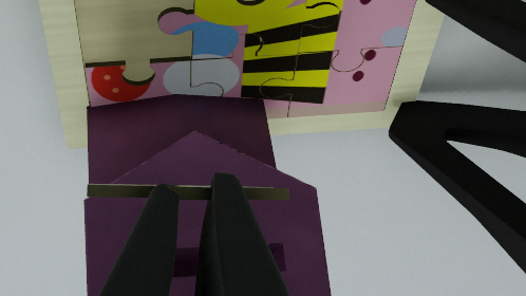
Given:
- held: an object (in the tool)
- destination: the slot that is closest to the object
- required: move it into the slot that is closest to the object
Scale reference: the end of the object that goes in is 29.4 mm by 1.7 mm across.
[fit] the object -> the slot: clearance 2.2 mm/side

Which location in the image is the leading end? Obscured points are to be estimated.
(165, 189)

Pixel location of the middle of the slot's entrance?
(206, 260)

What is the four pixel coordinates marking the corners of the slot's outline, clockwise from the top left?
(127, 250), (282, 242), (286, 271), (129, 279)

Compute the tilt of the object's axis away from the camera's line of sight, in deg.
4°

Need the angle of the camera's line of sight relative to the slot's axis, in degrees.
12°

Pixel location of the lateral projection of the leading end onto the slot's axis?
(220, 233)

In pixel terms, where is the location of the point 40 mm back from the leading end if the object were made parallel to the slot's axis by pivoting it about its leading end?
(177, 116)

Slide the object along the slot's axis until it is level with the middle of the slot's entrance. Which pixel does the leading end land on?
(159, 222)

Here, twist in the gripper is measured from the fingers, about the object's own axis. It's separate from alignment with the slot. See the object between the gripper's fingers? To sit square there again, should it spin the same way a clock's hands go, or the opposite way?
It should spin the same way as a clock's hands, by 7°.

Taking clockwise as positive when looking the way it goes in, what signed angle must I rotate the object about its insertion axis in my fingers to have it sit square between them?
7°

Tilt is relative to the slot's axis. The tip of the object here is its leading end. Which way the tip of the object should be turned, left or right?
It should be turned to the right.

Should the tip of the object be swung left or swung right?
It should be swung right.

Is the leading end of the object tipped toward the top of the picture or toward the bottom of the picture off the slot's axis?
Up

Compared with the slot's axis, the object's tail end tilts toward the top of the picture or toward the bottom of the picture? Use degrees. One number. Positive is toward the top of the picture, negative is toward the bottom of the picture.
-16

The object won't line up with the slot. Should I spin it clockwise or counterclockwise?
Spin it 4° counterclockwise.

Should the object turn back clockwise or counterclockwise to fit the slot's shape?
counterclockwise

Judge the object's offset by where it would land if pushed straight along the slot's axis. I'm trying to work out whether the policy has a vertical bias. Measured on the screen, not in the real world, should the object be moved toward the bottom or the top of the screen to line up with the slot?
Bottom

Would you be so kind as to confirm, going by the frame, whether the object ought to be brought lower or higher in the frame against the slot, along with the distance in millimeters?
Lower, 8.4 mm

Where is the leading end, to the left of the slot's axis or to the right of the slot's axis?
Left

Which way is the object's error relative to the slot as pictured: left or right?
Left

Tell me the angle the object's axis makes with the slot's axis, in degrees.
16°
